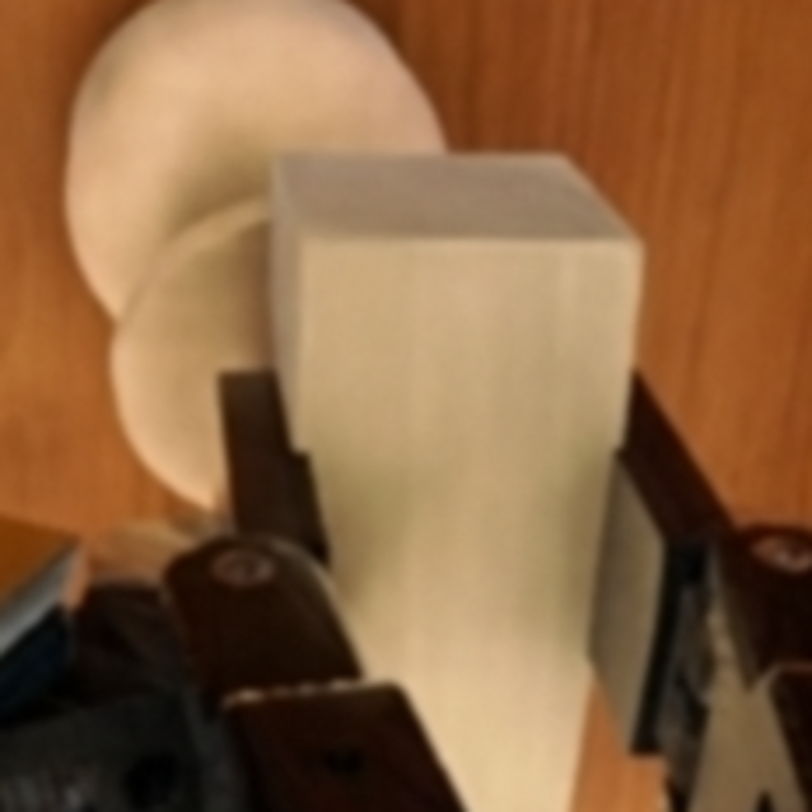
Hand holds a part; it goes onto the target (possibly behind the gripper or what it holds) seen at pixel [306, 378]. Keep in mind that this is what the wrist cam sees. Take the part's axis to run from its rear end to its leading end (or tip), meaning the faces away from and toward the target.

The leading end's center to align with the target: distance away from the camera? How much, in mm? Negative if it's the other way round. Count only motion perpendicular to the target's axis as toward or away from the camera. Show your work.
Leading end at (404, 434), target at (306, 378)
Gap along the axis ≈ 7.9 mm
Pushed straight on, it lands at (390, 391)
Its miss has a component of 35.9 px away from the camera
Scale that way ≈ 7.56 px/mm
Offset = 35.9 / 7.56 = 4.7 mm
Final answer: -4.7

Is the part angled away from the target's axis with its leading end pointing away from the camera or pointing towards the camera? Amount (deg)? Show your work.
If it were straight, the part would be seen about 38° from end-on
It's seen about 26° from end-on
Its rear end leans 38 - 26 = 12° towards the camera, so its leading end points away from the camera
Final answer: 12 degrees away
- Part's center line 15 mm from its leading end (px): (424, 499)
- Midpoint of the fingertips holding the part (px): (418, 456)
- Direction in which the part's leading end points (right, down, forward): [0.05, -0.32, 0.95]
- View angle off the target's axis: 36 degrees
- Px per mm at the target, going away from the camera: 7.7
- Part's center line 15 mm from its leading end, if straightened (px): (432, 526)
